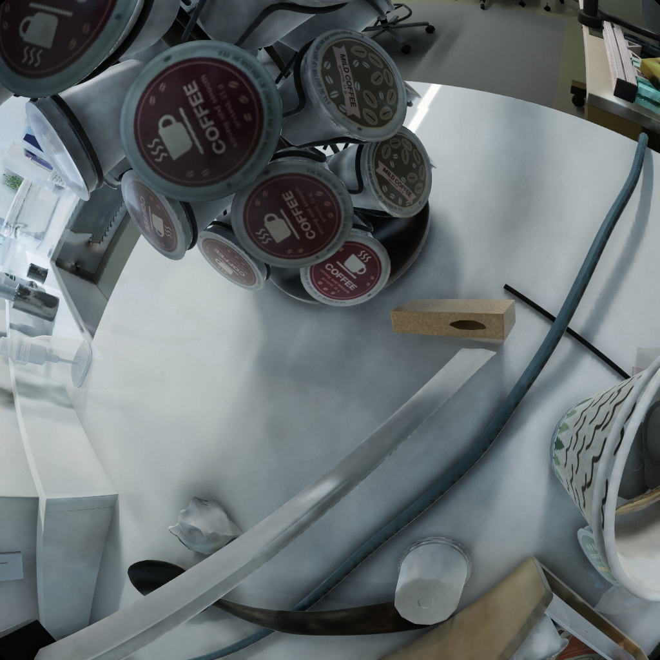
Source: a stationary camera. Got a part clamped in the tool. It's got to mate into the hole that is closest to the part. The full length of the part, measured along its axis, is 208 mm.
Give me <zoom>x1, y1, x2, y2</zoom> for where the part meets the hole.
<zoom>420, 300, 540, 420</zoom>
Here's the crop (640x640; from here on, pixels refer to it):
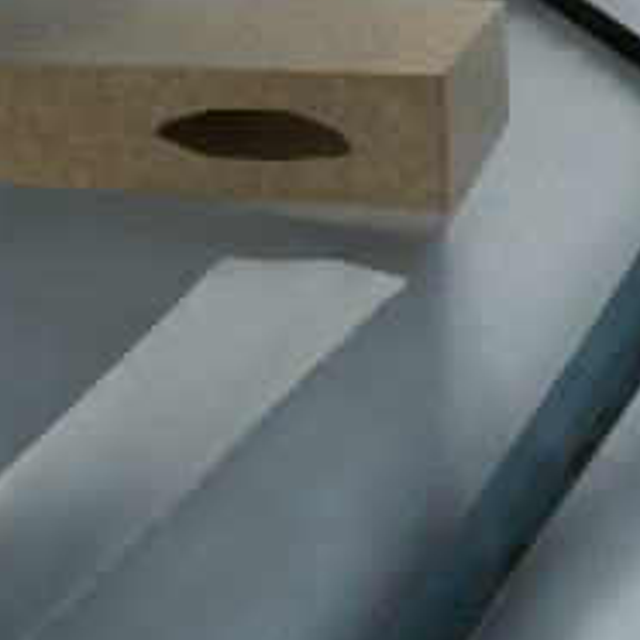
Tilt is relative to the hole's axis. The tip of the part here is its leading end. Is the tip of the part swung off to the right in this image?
No.
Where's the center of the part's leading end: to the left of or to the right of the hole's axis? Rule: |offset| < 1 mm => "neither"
right
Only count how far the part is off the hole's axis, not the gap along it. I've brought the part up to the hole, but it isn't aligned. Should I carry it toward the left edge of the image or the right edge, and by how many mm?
The left edge, 8.3 mm
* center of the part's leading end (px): (314,264)
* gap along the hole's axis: 2.3 mm
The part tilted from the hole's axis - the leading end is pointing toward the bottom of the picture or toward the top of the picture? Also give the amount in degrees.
down, 3°
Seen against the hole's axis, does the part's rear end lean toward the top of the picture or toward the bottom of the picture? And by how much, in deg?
up, 3°
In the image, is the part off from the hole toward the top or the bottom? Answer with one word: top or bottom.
bottom
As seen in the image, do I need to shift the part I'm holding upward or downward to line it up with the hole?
upward
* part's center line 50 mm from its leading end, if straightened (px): (40,567)
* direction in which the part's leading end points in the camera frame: [0.64, -0.27, 0.72]
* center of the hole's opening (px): (251,134)
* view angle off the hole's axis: 27°
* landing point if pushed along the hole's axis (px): (322,254)
